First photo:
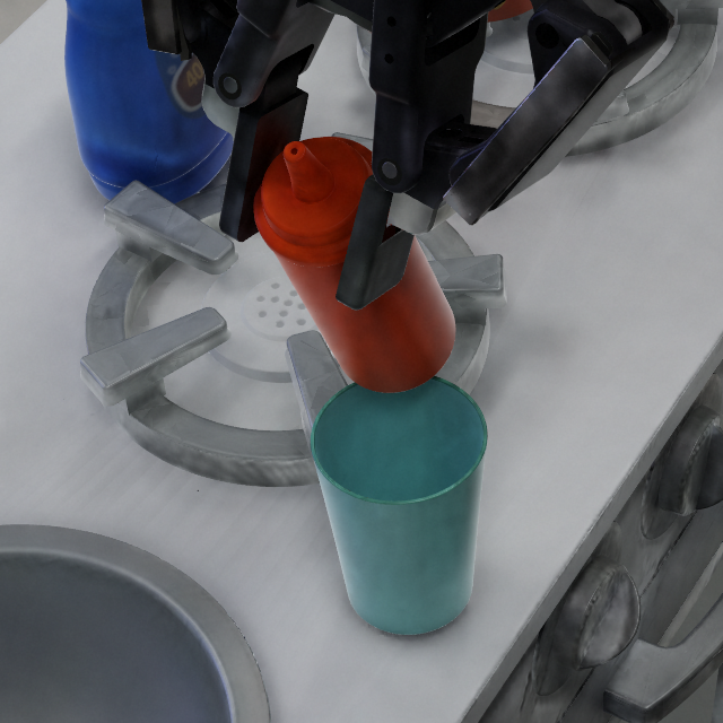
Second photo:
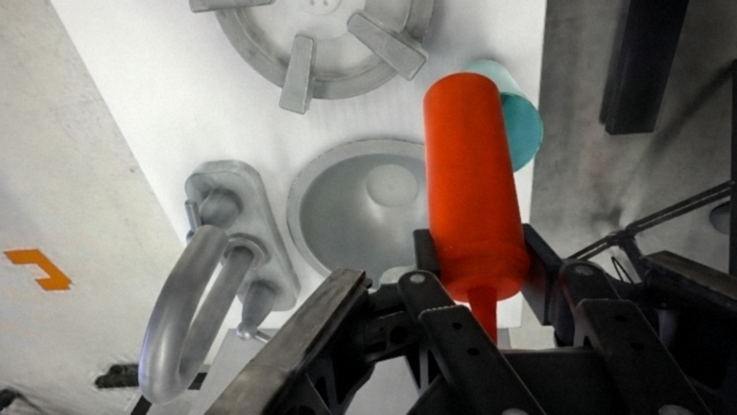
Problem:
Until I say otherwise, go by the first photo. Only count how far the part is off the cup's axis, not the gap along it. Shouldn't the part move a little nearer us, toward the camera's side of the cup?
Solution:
Yes
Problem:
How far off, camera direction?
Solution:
30 mm too far from the camera.
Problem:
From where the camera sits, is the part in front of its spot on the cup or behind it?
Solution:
behind
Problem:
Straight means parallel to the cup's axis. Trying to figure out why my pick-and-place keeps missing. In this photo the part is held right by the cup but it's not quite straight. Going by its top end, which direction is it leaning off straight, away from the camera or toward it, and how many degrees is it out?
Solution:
Toward the camera, 19°
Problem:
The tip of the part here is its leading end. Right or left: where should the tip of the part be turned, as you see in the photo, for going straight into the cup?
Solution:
left
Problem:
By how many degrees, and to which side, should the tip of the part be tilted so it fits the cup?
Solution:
11° to the left
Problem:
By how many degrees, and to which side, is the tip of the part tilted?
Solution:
11° to the right
